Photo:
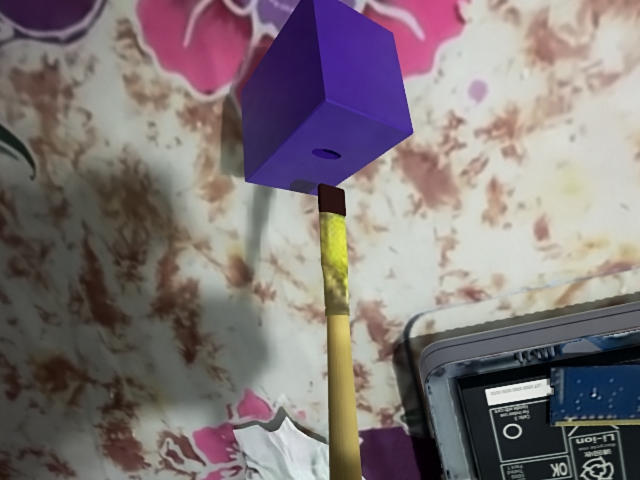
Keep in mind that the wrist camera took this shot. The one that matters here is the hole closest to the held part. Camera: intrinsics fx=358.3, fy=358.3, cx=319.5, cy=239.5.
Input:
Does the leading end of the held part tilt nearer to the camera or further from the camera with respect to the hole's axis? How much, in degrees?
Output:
1 degree further
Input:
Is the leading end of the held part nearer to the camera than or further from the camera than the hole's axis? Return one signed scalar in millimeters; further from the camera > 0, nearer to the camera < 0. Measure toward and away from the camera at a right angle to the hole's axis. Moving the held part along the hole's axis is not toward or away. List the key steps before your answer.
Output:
Leading end at [331, 186], hole at [326, 154]
Gap along the axis ≈ 11.0 mm
Pushed straight in, it lands at [327, 156]
Its miss has a component of 2.5 px further from the camera
Scale that way ≈ 1.56 px/mm
Offset = 2.5 / 1.56 = 1.6 mm
=> +1.6
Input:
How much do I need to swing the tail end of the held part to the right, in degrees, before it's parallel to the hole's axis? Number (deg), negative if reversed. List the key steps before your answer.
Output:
Leading end at [331, 186]
50 mm back along its center line: [339, 349]
If it were straight, that would be at [350, 348]
The difference has a component of 11.7 px to the left
At about 3.57 px/mm, that's 11.7 / 3.57 = 3.3 mm
Its tail end leans asin(3.3 / 50) = 4° that way, so its leading end points to the right
=> +4
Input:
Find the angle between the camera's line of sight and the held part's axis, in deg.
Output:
64
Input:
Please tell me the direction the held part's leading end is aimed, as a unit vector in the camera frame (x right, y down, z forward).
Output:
[-0.04, -0.95, 0.31]
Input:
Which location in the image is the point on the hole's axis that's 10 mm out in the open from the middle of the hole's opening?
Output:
[329, 181]
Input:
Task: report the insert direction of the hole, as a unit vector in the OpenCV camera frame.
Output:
[-0.10, -0.95, 0.29]
